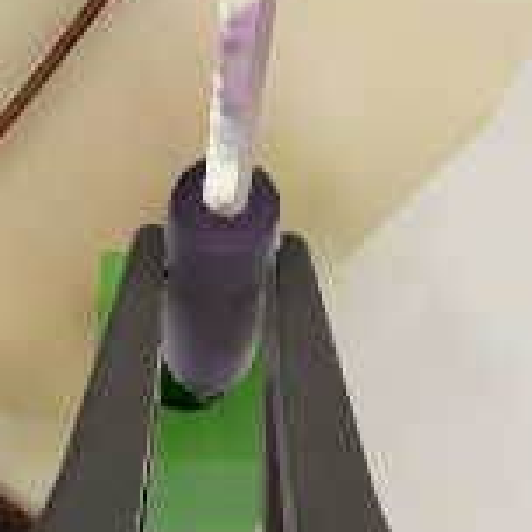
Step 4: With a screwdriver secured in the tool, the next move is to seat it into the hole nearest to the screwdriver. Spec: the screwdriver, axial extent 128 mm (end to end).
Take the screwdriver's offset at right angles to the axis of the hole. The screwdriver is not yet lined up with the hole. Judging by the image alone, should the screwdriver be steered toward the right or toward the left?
Toward the left
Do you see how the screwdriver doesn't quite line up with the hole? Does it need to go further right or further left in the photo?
It needs to go further left.
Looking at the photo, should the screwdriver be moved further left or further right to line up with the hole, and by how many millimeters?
Further left, 3.0 mm
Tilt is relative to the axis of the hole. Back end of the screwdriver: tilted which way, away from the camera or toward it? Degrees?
Toward the camera, 5°
